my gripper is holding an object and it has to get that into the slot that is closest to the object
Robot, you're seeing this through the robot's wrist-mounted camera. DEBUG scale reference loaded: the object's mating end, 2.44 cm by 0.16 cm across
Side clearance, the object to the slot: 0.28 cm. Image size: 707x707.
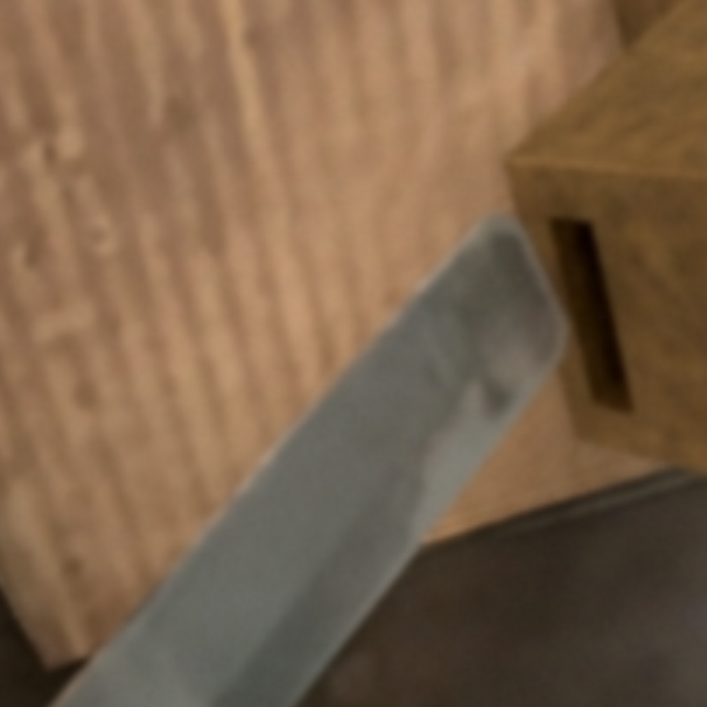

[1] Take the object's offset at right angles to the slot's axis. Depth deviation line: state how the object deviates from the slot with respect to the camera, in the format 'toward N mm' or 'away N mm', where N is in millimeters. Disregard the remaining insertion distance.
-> toward 3.8 mm
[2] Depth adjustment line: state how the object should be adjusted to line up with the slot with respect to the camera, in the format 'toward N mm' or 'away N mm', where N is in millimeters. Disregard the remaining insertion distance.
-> away 3.8 mm
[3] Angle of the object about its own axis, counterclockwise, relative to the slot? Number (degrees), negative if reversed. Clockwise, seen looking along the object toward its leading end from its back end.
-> 8
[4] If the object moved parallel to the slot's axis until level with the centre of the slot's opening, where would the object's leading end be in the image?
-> (560, 253)
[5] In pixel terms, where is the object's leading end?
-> (540, 271)
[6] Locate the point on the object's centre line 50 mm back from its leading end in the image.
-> (311, 549)
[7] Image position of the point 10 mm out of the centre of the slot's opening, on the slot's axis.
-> (542, 365)
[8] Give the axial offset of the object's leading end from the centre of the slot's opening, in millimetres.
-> 4.0 mm
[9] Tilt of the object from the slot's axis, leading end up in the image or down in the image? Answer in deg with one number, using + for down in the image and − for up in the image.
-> -7
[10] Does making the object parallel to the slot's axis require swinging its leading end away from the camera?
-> No
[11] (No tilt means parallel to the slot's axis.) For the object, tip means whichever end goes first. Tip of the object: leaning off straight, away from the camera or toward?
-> Away
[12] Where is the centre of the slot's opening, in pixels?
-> (592, 319)
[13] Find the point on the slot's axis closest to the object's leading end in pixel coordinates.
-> (573, 337)
